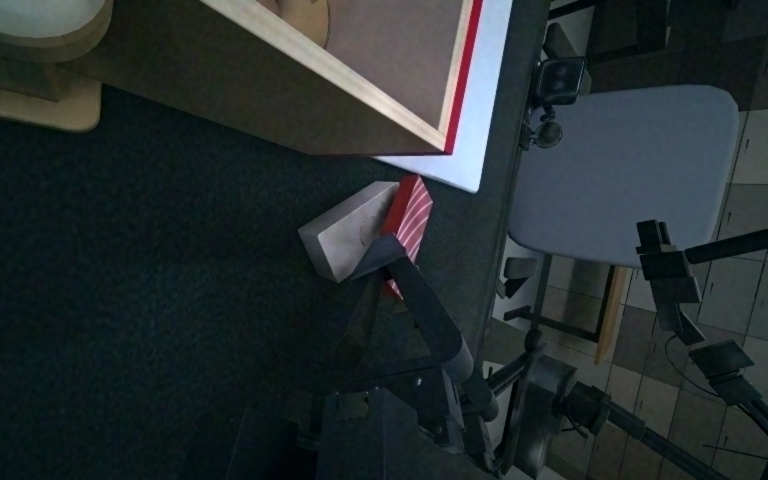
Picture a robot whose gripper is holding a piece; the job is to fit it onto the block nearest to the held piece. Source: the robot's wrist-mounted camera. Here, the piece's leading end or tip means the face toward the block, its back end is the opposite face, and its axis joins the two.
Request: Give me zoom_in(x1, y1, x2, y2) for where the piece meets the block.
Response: zoom_in(280, 120, 480, 320)
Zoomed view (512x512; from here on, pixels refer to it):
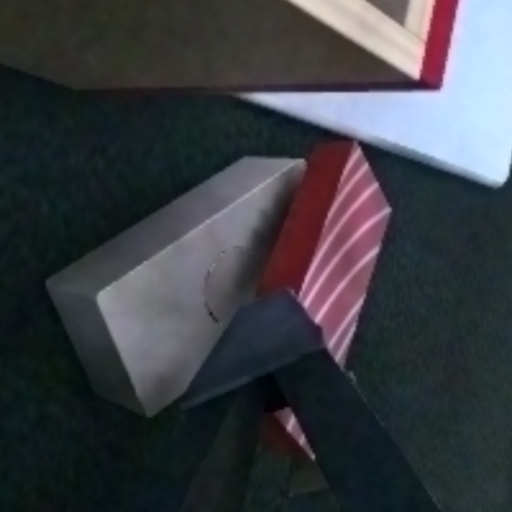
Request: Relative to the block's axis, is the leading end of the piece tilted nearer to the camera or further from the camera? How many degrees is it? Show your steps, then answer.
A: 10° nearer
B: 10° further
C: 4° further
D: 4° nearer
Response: Leading end at [295, 288]
10 mm back along its center line: [333, 285]
If it were straight, that would be at [328, 294]
The difference has a component of 4.9 px further from the camera
At about 2.8 px/mm, that's 4.9 / 2.8 = 1.8 mm
Its back end leans asin(1.8 / 10) = 10° that way, so its leading end points nearer to the camera
Answer: A
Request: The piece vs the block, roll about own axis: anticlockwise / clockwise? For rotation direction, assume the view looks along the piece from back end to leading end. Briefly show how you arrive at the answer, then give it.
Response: Across its leading end, its midline runs from [245, 427] to [335, 178]
Matched to the block, that would run from [218, 383] to [351, 219]
So it's rolled about 20° anticlockwise
Answer: Anticlockwise
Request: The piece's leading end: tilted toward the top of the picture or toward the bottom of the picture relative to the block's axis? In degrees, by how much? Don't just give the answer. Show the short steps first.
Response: Leading end at [295, 288]
10 mm back along its center line: [333, 285]
If it were straight, that would be at [328, 294]
The difference has a component of 10.2 px toward the top of the picture
At about 4.43 px/mm, that's 10.2 / 4.43 = 2.3 mm
Its back end leans asin(2.3 / 10) = 13° that way, so its leading end points toward the bottom of the picture
Answer: Down, 13°
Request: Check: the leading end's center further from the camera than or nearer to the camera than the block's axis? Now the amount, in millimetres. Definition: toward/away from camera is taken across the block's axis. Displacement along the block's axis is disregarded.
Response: Further, 3.1 mm
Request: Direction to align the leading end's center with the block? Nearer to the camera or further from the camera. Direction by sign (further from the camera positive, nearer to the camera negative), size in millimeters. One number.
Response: -3.1
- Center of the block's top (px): [233, 283]
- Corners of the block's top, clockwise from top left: [92, 289], [306, 156], [336, 279], [151, 426]
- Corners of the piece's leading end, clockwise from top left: [316, 142], [353, 211], [271, 456], [215, 394]
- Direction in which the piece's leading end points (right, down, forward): [-0.84, 0.05, 0.54]
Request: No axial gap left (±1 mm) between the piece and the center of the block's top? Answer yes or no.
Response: No
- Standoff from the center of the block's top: 17.7 mm
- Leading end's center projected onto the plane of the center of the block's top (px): [244, 277]
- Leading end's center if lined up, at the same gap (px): [285, 294]
